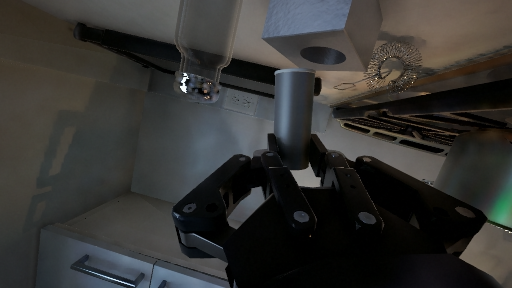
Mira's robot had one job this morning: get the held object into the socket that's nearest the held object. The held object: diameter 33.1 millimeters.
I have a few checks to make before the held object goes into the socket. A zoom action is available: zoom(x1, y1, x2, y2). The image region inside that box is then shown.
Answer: zoom(240, 0, 430, 190)
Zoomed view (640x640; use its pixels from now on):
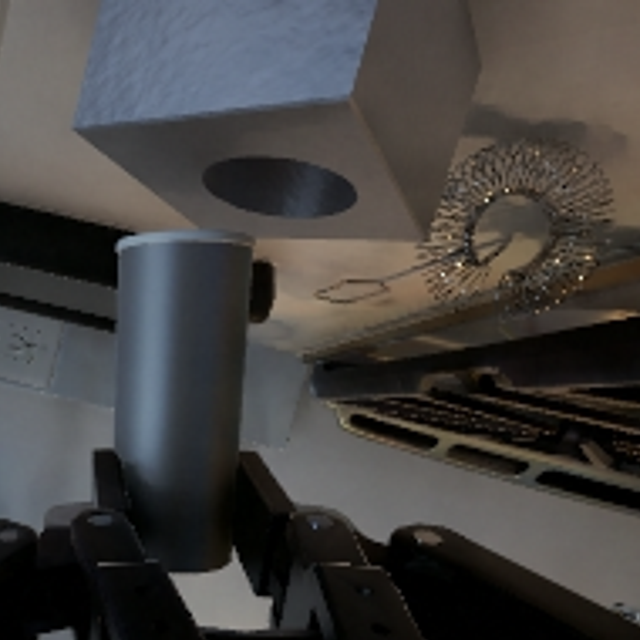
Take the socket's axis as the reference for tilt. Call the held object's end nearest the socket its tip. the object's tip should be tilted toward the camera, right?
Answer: no
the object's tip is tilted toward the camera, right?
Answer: yes
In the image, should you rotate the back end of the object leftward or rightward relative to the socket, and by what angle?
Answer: Leftward, 12°
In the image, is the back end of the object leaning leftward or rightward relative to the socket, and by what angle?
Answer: Rightward, 12°
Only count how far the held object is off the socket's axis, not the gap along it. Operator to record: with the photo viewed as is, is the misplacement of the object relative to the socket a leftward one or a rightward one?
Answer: Leftward
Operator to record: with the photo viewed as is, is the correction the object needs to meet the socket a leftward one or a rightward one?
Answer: Rightward
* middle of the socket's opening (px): [276, 190]
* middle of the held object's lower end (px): [184, 241]
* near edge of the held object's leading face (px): [185, 229]
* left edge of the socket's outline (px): [201, 176]
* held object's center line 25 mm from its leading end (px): [179, 346]
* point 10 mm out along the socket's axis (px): [264, 233]
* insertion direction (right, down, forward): [0.23, -0.96, -0.14]
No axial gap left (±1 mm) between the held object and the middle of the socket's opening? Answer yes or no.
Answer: no
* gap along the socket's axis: 15 mm
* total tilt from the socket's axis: 14 degrees
